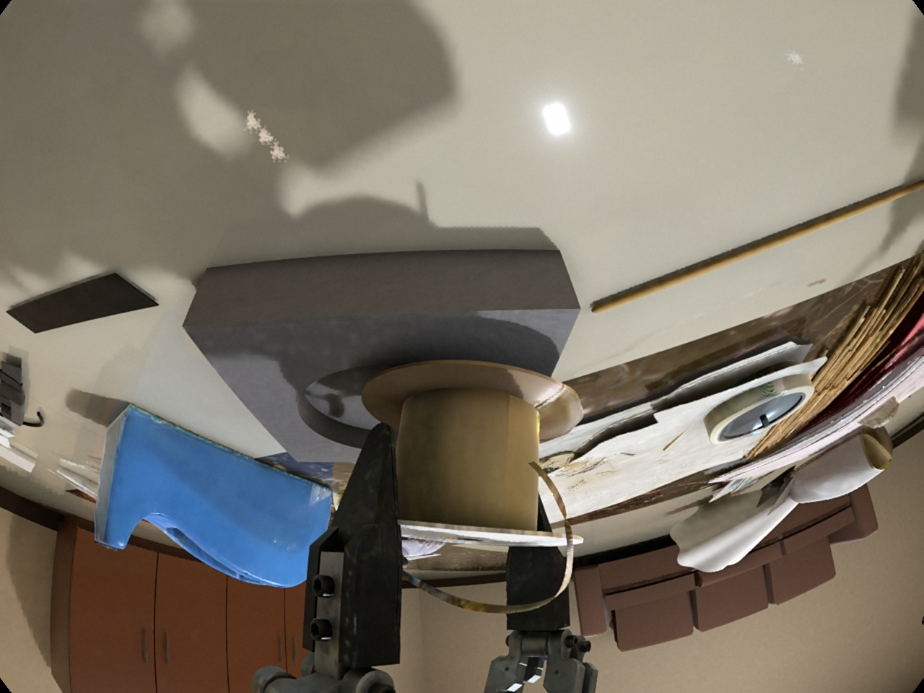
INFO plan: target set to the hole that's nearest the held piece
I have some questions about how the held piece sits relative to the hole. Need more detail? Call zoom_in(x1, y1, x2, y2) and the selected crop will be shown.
zoom_in(160, 130, 720, 690)
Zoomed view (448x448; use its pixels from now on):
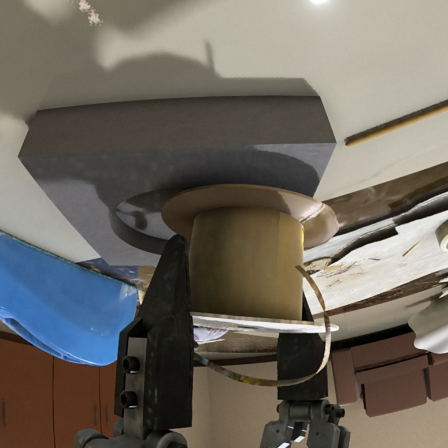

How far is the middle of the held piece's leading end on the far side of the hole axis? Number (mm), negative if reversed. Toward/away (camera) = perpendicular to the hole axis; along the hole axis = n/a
-18.4

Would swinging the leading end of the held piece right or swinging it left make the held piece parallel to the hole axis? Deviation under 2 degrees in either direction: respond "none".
left

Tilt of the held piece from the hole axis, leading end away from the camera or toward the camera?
toward

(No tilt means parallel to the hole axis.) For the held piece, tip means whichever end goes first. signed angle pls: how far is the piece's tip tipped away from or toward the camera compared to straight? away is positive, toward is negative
-4°
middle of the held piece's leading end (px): [250, 227]
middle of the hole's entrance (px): [191, 230]
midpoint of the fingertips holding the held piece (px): [246, 255]
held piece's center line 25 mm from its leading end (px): [245, 284]
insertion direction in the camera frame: [-0.08, -0.82, 0.57]
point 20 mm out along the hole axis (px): [192, 269]
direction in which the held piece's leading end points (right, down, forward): [0.09, -0.85, 0.51]
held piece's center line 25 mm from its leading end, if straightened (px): [255, 283]
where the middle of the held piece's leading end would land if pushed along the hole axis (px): [248, 210]
